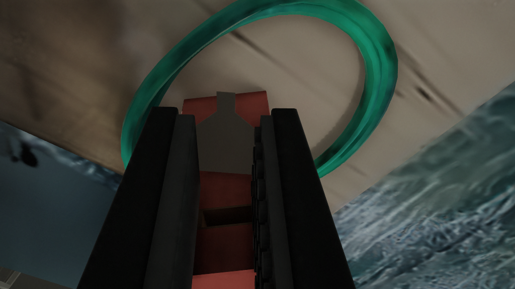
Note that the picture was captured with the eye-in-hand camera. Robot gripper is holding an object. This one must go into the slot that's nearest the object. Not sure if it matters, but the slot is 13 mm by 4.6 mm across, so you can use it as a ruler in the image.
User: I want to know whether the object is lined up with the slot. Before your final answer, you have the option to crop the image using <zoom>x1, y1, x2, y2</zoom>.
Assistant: <zoom>130, 80, 320, 270</zoom>
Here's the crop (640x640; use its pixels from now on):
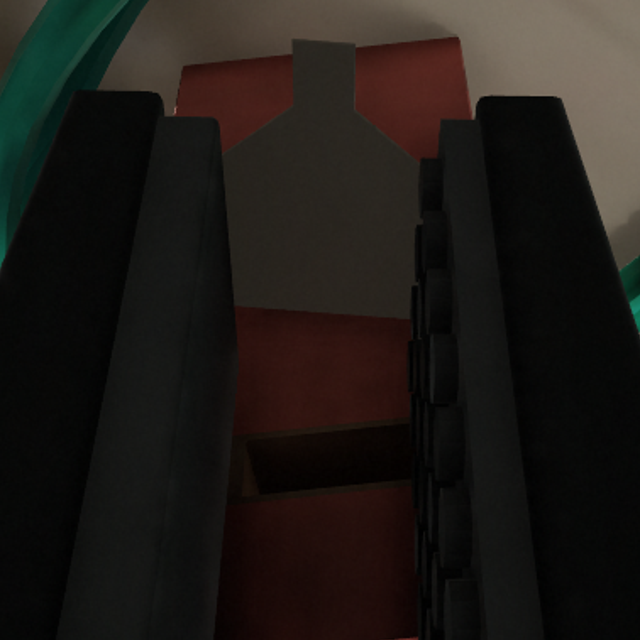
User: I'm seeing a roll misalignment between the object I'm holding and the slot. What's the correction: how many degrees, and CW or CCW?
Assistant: 7° CCW
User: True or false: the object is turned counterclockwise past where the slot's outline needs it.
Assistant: False
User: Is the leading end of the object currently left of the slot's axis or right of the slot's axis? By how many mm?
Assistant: 0.3 mm right
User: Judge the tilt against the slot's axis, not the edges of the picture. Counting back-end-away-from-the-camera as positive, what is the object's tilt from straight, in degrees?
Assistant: -2 degrees
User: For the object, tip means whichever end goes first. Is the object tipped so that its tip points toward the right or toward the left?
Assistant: Its tip points toward the left.
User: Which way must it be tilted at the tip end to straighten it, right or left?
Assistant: right
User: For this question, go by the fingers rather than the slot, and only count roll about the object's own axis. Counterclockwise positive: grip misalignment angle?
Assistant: -6°
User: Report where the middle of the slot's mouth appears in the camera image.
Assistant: (342, 457)
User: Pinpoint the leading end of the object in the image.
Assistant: (321, 331)
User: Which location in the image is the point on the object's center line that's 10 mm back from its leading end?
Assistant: (320, 202)
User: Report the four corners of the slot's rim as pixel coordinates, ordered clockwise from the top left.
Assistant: (245, 440), (438, 420), (443, 475), (241, 496)
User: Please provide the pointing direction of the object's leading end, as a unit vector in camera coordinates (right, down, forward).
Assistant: [-0.05, 0.76, 0.64]
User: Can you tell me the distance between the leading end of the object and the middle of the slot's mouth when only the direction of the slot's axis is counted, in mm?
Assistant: 11.6
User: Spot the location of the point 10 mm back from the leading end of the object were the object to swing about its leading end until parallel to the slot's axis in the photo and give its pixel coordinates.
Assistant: (295, 201)
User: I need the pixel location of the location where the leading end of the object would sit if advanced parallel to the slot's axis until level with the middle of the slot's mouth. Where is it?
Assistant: (346, 456)
